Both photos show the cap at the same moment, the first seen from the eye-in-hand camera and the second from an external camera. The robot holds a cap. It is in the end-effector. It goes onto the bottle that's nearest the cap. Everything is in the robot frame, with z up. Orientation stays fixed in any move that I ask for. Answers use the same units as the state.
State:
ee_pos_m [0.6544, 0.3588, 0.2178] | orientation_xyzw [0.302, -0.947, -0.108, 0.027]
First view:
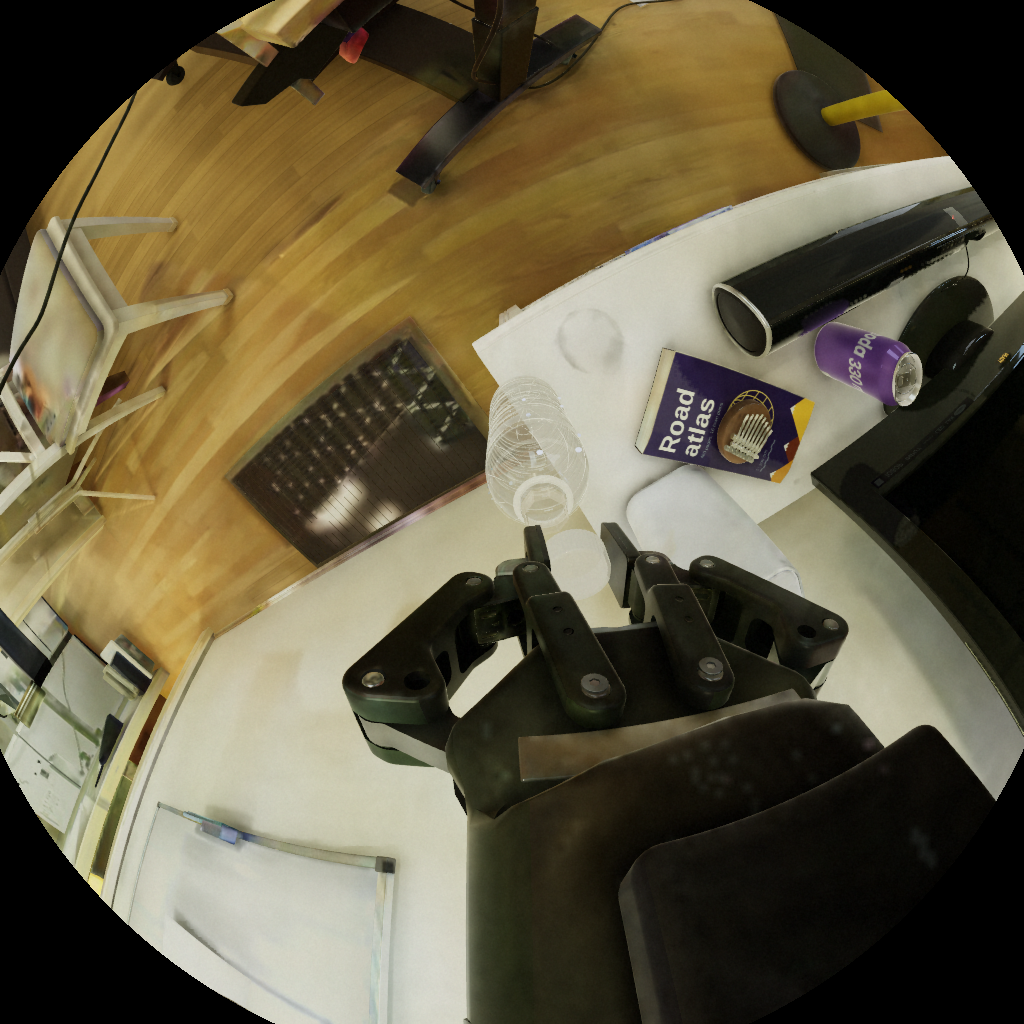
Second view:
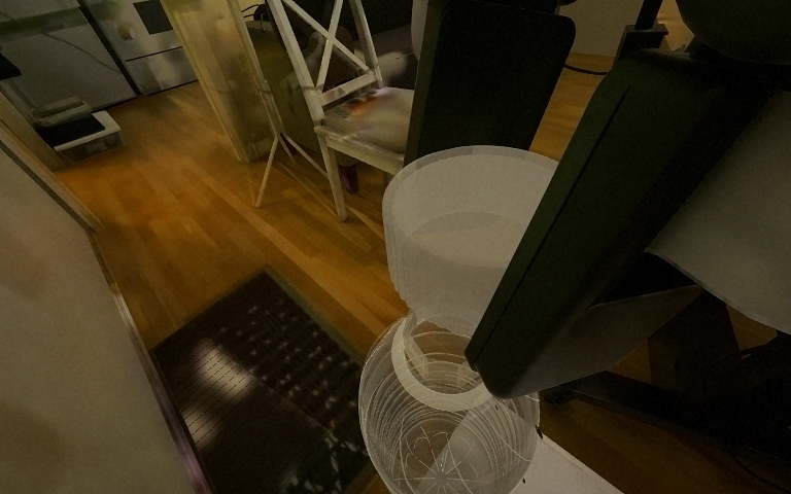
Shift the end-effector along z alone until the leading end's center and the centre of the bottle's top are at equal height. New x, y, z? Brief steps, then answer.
Now at [0.6544, 0.3588, 0.2178]
Move by [0.0000, 0.0000, -0.0325]
x: 0.6544 + 0.0000 = 0.6544
y: 0.3588 + 0.0000 = 0.3588
z: 0.2178 - 0.0325 = 0.1853
So: [0.6544, 0.3588, 0.1853]
